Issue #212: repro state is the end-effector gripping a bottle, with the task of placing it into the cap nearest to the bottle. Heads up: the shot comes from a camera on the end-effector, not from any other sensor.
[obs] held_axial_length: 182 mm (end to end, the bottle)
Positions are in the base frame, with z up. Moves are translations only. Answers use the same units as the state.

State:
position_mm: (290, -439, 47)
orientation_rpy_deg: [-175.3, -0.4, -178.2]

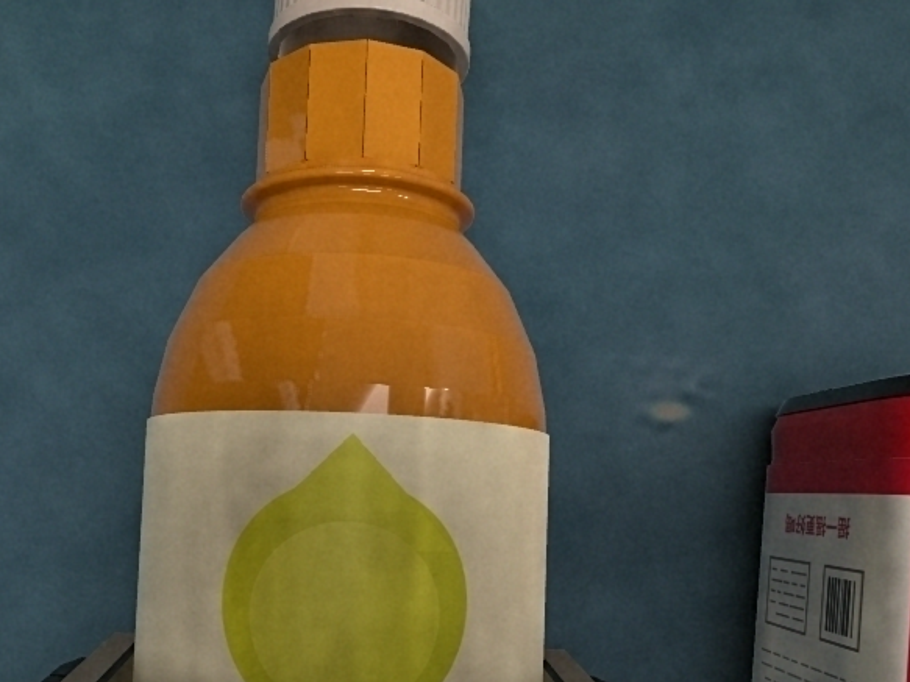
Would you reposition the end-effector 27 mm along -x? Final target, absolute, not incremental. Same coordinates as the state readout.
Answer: (263, -439, 47)

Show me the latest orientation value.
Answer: [-175.3, -0.4, -178.2]
